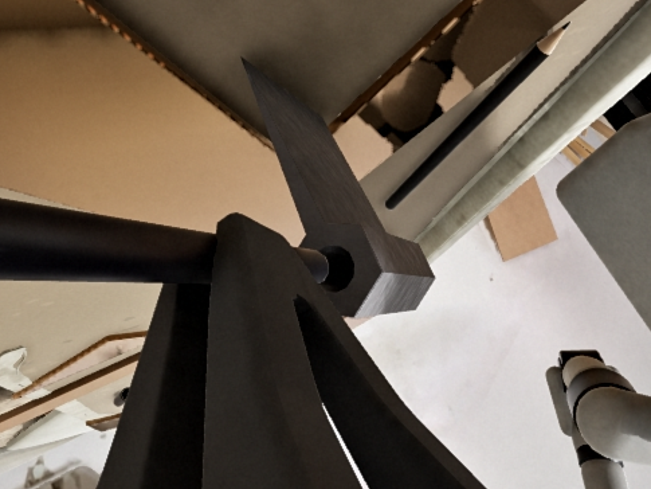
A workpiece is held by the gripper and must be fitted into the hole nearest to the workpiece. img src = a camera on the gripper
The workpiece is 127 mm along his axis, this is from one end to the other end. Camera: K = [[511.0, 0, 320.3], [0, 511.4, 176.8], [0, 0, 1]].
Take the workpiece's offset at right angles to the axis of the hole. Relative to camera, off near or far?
Near
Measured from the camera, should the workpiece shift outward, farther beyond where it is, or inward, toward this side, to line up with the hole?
Outward
